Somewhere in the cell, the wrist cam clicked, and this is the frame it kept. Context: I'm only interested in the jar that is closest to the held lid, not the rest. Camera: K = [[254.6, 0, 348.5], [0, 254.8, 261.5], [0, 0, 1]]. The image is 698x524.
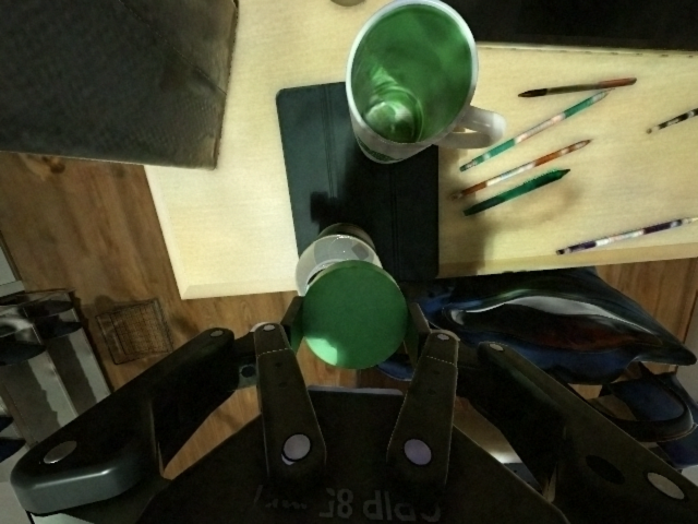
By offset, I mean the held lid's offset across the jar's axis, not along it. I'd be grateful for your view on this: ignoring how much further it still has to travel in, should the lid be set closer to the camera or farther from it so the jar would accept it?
farther
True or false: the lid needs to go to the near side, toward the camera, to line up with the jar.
False
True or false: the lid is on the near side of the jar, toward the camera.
True
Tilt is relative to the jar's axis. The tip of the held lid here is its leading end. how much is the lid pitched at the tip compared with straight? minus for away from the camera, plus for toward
-5°
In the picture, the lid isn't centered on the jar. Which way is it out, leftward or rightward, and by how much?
Rightward, 12.9 mm
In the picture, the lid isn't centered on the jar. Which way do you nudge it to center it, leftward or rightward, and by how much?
Leftward, 12.9 mm
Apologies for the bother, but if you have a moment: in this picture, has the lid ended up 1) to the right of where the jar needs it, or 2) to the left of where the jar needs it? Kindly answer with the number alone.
1
